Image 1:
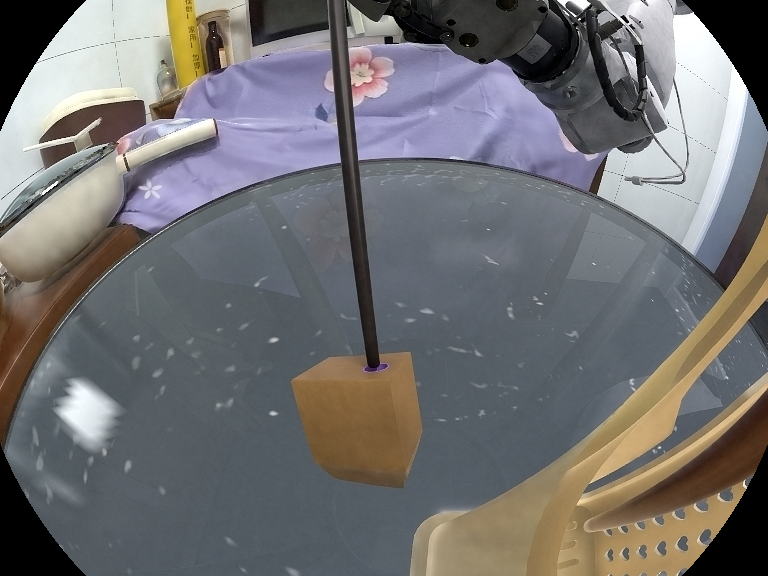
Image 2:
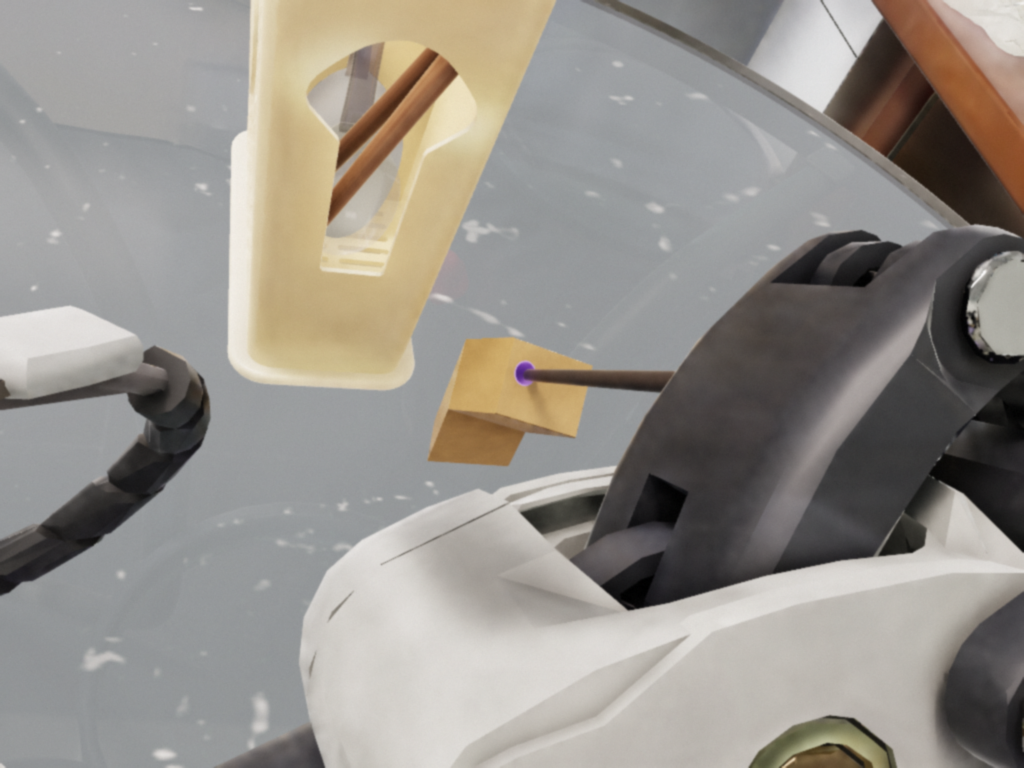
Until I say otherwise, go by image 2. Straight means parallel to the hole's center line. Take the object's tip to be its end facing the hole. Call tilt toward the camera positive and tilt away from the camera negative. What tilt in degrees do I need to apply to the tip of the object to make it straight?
+3°
